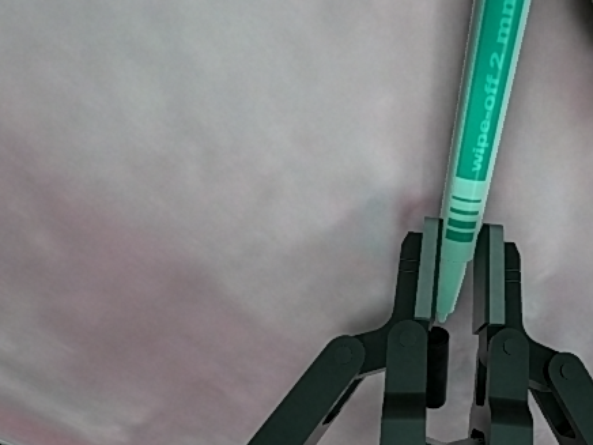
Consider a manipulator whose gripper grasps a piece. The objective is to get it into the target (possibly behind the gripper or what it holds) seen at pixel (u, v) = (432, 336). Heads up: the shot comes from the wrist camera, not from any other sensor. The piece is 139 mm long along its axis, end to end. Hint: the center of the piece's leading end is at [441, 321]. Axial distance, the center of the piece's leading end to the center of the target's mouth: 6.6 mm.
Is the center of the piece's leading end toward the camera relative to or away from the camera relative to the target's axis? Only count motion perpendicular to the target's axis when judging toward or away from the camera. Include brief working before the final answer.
Leading end at [441, 321], target at [432, 336]
Gap along the axis ≈ 6.6 mm
Pushed straight in, it lands at [441, 332]
Its miss has a component of 3.3 px away from the camera
Scale that way ≈ 1.34 px/mm
Offset = 3.3 / 1.34 = 2.5 mm
Answer: Away
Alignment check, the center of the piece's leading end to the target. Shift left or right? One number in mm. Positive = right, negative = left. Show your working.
Leading end at [441, 321], target at [432, 336]
Gap along the axis ≈ 6.6 mm
Pushed straight in, it lands at [441, 332]
Its miss has a component of 8.9 px right
Scale that way ≈ 2.1 px/mm
Offset = 8.9 / 2.1 = 4.2 mm
Answer: -4.2
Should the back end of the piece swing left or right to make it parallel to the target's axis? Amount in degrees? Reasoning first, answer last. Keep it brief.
Leading end at [441, 321]
50 mm back along its center line: [459, 223]
If it were straight, that would be at [440, 220]
The difference has a component of 18.9 px right
At about 2.51 px/mm, that's 18.9 / 2.51 = 7.5 mm
Its back end leans asin(7.5 / 50) = 9° that way, so its leading end points left
Answer: Left, 9 deg
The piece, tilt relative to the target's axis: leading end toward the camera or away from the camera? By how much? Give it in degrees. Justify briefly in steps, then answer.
Leading end at [441, 321]
50 mm back along its center line: [459, 223]
If it were straight, that would be at [440, 220]
The difference has a component of 2.0 px toward the camera
At about 0.89 px/mm, that's 2.0 / 0.89 = 2.2 mm
Its back end leans asin(2.2 / 50) = 3° that way, so its leading end points away from the camera
Answer: Away, 3 deg
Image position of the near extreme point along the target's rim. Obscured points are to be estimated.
[432, 344]
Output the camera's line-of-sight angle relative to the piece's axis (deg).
51 deg
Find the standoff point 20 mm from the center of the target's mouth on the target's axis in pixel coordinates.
[431, 300]
